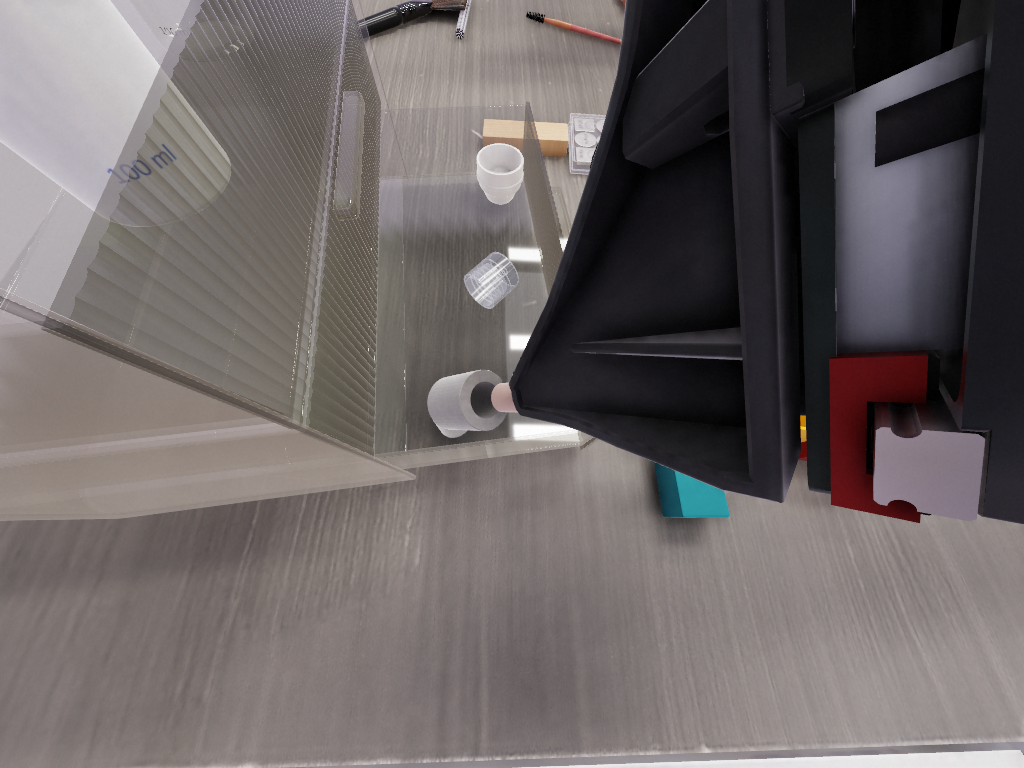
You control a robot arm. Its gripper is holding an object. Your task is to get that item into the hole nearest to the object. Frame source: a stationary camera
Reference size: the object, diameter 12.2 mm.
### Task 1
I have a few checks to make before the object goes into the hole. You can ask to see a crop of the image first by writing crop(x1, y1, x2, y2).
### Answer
crop(430, 350, 530, 450)
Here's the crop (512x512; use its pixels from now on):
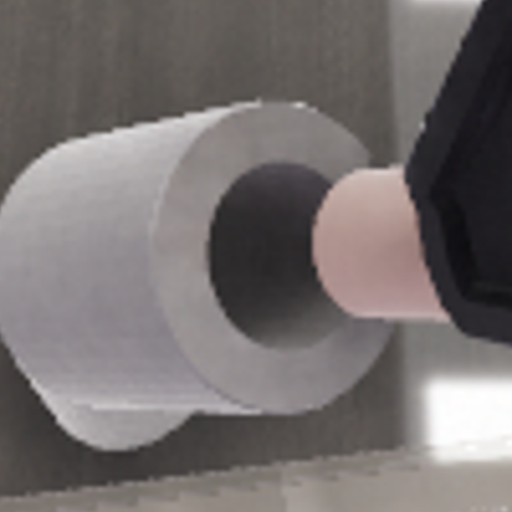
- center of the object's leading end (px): (371, 243)
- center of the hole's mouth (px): (287, 255)
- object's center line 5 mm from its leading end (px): (411, 242)
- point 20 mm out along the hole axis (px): (434, 242)
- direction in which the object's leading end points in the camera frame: [-0.66, 0.05, 0.75]
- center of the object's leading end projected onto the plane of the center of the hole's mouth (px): (280, 252)
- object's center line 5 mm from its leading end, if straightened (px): (410, 240)
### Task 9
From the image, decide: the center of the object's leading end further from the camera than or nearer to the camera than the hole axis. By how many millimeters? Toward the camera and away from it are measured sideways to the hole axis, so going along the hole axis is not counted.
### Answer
nearer, 1 mm
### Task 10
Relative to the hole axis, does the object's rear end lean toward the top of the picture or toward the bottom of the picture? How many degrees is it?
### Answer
down, 2°
